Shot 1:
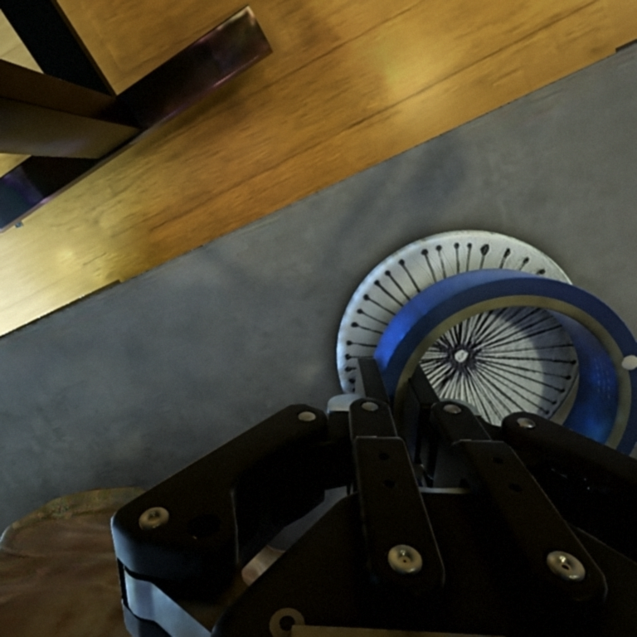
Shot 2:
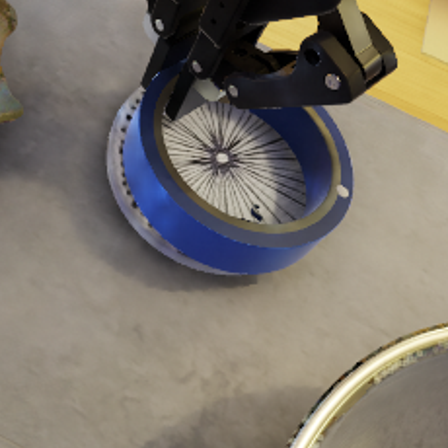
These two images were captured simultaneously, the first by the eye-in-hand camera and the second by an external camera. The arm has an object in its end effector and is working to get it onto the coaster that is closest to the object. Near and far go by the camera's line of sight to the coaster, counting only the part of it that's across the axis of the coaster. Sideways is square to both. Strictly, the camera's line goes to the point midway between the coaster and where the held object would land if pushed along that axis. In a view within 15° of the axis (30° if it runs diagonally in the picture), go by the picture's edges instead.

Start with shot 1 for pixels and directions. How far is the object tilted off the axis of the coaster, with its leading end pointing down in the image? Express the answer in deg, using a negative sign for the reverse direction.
6

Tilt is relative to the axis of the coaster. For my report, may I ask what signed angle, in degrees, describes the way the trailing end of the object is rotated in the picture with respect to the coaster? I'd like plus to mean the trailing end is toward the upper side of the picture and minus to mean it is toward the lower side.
+6°

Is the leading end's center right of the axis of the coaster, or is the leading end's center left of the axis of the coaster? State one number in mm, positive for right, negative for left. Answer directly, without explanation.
8.1

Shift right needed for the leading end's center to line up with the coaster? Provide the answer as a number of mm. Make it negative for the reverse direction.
-8.1

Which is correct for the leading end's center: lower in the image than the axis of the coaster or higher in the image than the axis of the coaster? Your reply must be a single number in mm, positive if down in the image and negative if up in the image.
8.0

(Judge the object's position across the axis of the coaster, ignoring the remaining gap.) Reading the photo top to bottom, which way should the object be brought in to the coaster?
Toward the top

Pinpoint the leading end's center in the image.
[485, 384]

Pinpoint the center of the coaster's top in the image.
[460, 357]

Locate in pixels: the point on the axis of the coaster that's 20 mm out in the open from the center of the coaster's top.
[475, 378]

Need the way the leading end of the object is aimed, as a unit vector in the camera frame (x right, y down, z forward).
[0.01, -0.21, 0.98]

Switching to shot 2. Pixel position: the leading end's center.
[227, 170]

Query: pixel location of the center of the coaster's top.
[221, 158]

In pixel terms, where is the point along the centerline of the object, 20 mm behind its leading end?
[245, 146]

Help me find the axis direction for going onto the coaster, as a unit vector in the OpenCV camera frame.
[-0.22, 0.59, 0.77]

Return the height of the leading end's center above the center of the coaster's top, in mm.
9.2 mm

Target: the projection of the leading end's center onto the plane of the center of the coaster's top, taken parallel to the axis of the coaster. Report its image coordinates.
[221, 180]

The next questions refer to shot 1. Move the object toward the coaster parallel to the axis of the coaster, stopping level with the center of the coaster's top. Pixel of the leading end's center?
[478, 374]

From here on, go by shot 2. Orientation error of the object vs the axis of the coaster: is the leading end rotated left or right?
left

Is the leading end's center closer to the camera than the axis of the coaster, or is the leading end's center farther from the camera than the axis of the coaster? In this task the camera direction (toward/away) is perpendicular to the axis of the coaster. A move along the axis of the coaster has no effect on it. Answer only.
closer

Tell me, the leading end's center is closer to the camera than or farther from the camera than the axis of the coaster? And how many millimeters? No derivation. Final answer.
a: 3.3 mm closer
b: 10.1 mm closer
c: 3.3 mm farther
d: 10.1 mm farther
b
